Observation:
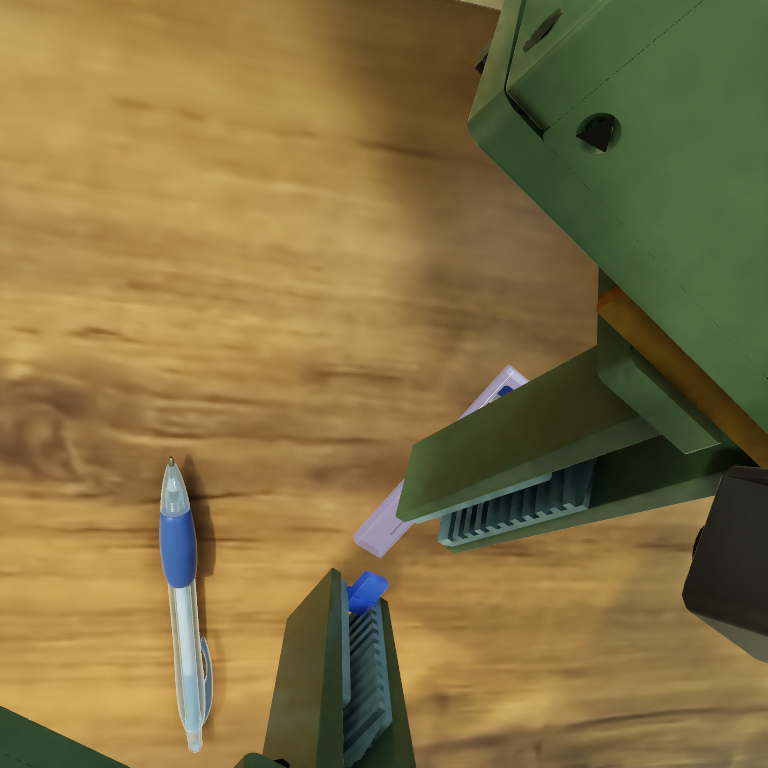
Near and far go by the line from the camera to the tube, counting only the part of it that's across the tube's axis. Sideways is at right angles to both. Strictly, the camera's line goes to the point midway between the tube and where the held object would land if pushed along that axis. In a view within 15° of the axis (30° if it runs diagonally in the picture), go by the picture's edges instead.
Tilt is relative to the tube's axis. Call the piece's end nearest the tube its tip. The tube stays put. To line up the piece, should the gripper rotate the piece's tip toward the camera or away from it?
Rotate the tip 5° toward the camera.

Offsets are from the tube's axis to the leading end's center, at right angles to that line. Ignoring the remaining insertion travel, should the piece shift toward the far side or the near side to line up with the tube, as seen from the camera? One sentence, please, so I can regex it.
It should shift toward the far side.

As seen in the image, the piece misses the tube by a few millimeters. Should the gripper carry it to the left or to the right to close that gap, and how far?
To the left, 9 mm

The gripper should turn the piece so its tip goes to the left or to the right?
So the tip goes to the right.

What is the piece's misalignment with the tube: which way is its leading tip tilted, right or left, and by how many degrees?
Left, 3 degrees

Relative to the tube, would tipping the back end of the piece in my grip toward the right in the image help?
No
